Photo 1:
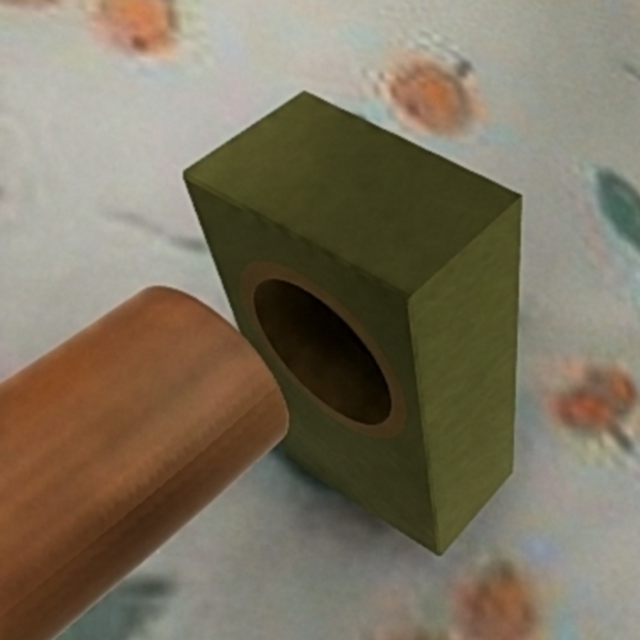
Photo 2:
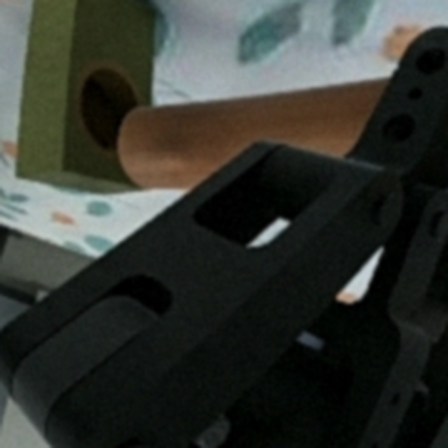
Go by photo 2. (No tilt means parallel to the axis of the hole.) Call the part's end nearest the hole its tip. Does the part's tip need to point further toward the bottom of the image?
Yes

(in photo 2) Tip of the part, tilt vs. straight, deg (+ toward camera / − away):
-5°

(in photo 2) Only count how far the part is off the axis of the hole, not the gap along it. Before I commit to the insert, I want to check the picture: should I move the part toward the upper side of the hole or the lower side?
Move it toward the upper side in the picture.

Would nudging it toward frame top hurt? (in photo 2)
No

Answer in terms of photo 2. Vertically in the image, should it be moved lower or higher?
Higher

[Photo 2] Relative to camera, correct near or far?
Far

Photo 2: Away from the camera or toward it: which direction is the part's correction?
Away from the camera.
